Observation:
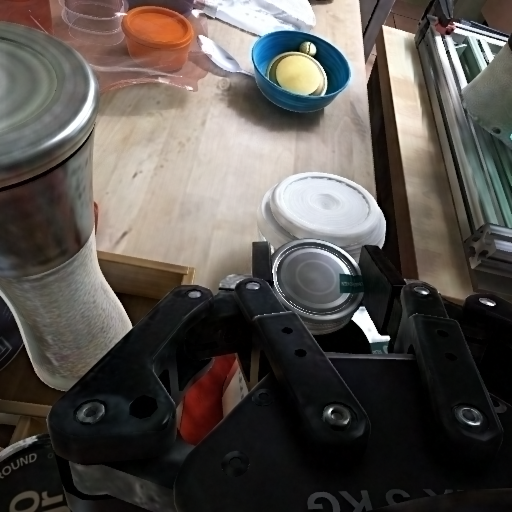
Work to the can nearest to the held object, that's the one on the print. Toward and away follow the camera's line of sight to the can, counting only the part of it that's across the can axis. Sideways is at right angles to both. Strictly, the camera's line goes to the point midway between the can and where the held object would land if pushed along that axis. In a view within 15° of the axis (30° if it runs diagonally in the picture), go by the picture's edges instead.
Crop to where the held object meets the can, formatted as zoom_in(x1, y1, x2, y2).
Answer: zoom_in(180, 190, 490, 500)
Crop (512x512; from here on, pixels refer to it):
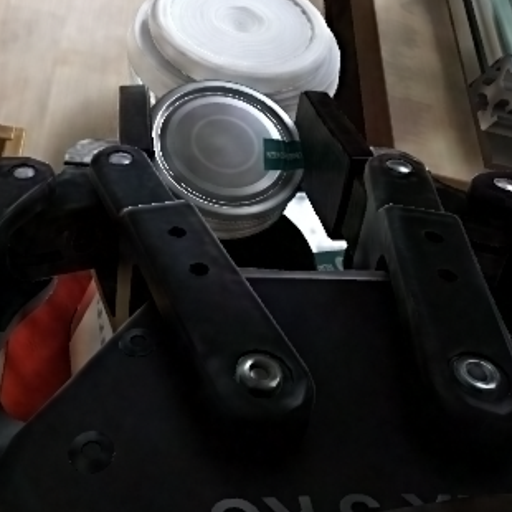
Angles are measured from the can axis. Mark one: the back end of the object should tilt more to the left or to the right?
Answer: right
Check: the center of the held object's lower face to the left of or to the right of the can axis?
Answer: left
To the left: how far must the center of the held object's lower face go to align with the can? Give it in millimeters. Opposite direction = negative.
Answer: -23.1
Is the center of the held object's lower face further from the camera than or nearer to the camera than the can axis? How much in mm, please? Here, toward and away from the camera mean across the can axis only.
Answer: 11.3 mm further
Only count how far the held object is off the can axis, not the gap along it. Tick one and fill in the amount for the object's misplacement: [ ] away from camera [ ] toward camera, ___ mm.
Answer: Away from camera, 11.3 mm
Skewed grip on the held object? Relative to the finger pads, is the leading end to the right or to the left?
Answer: left
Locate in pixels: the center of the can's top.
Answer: (250, 263)
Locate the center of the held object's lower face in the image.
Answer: (214, 169)
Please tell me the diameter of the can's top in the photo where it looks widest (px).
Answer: 152
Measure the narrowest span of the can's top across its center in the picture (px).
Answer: 126
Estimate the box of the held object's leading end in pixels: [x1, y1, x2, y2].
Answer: [136, 106, 291, 241]
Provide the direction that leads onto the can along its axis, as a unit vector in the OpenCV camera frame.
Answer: [-0.20, 0.54, 0.82]
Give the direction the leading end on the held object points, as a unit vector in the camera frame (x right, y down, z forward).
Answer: [-0.10, 0.60, 0.80]
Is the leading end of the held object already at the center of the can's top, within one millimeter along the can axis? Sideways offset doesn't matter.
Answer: no
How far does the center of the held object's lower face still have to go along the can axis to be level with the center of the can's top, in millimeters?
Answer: 6.1 mm
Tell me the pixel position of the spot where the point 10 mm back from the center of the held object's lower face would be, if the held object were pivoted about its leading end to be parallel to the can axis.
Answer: (226, 151)
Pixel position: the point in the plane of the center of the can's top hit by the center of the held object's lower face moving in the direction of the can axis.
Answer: (207, 179)
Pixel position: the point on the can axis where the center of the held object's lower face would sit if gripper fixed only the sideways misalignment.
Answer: (259, 255)
